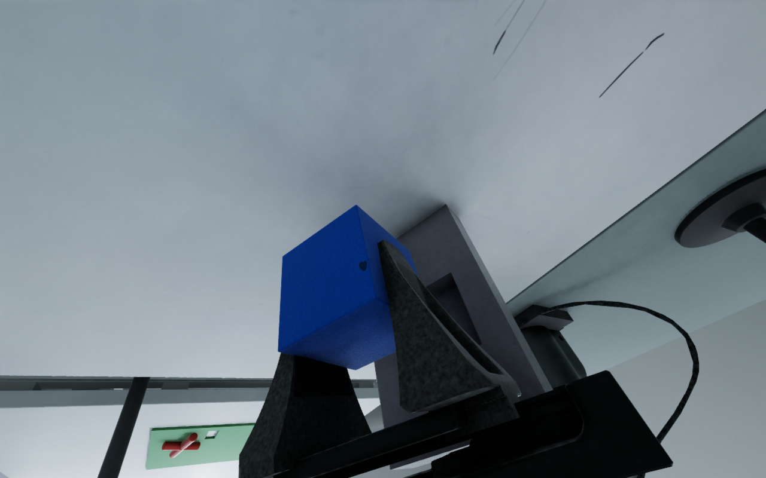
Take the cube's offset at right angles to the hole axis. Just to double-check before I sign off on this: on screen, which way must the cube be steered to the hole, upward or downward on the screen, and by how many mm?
Upward, 4.9 mm
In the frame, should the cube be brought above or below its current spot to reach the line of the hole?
Above
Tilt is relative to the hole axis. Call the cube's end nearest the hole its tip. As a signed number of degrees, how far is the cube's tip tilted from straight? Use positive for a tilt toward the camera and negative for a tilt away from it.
-5°
